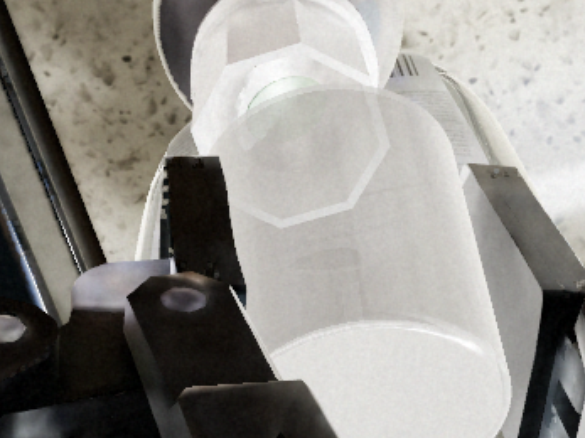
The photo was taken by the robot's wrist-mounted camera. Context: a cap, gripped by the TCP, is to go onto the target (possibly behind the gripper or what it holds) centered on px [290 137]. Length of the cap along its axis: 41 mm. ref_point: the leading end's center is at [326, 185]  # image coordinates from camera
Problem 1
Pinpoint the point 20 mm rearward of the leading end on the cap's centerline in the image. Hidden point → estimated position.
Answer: [344, 287]

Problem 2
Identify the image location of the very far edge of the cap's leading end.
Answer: [337, 273]

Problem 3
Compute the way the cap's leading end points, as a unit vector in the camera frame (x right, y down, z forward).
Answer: [-0.01, -0.66, 0.75]

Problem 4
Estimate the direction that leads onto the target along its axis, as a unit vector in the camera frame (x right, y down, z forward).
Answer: [0.07, -0.38, 0.92]

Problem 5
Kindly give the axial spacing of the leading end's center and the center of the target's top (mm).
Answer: 16

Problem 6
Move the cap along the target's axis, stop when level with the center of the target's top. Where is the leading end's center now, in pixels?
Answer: [319, 146]

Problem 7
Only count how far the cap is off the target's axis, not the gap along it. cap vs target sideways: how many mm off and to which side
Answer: 4 mm, right

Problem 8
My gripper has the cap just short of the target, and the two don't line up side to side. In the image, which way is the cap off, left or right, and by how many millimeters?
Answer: Right, 4 mm

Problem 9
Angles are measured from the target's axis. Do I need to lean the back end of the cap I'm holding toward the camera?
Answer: Yes.

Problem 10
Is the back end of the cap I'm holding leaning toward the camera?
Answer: No.

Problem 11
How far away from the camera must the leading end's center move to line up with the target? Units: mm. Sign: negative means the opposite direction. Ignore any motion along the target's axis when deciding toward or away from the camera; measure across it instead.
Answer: -2

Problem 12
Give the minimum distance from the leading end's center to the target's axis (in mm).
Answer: 5
